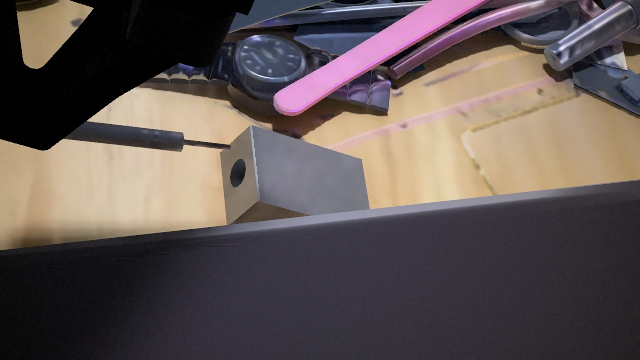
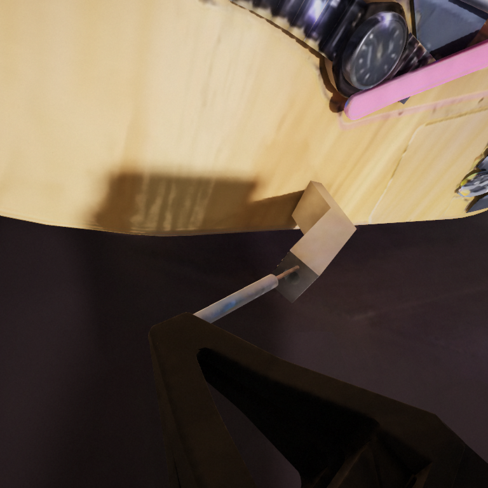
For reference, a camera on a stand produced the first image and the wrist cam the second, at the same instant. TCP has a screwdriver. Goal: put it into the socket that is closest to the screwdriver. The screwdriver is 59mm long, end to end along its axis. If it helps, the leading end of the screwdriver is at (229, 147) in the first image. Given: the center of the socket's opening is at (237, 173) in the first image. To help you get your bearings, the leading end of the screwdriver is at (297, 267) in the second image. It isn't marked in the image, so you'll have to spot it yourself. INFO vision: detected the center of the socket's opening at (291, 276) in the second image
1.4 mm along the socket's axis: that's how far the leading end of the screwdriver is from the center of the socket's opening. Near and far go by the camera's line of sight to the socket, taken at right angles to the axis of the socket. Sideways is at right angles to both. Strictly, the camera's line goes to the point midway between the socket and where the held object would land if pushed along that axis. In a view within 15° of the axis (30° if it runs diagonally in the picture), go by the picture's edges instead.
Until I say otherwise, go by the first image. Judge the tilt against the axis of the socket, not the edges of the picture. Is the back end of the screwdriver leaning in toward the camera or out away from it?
away
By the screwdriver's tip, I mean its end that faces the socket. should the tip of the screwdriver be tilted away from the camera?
yes
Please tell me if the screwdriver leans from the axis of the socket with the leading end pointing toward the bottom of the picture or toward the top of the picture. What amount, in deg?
Up, 9.4 degrees
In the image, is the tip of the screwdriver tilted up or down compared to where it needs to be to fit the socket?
up
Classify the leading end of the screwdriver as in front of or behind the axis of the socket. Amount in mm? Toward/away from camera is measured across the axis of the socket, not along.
Behind, 6.0 mm
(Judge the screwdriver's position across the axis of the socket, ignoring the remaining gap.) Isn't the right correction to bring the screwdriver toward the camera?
Yes
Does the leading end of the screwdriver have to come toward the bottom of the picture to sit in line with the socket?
Yes
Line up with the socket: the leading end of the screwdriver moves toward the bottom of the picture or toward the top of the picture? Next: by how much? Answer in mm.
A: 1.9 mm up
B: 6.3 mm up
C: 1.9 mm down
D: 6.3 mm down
D
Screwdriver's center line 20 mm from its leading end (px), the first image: (162, 139)
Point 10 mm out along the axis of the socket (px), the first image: (207, 164)
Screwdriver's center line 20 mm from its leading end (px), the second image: (262, 285)
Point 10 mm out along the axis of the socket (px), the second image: (279, 290)
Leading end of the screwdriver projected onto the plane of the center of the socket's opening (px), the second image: (299, 265)
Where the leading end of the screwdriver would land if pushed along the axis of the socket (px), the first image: (233, 148)
